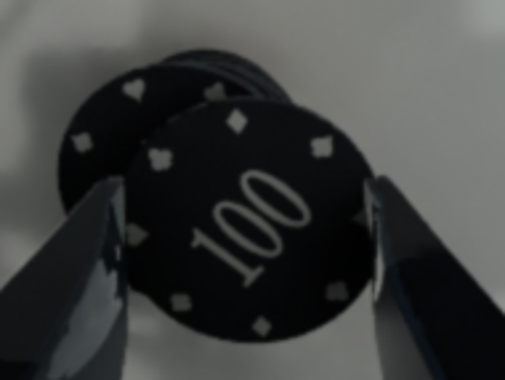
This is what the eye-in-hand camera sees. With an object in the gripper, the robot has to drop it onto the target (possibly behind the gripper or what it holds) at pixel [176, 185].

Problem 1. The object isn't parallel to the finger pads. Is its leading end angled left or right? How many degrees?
Hard to tell from this view: somewhere between 6.0 deg left and 25.0 deg right. A closer look or another angle would help.
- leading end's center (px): [250, 222]
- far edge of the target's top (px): [150, 289]
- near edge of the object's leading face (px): [284, 100]
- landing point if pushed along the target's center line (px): [252, 206]
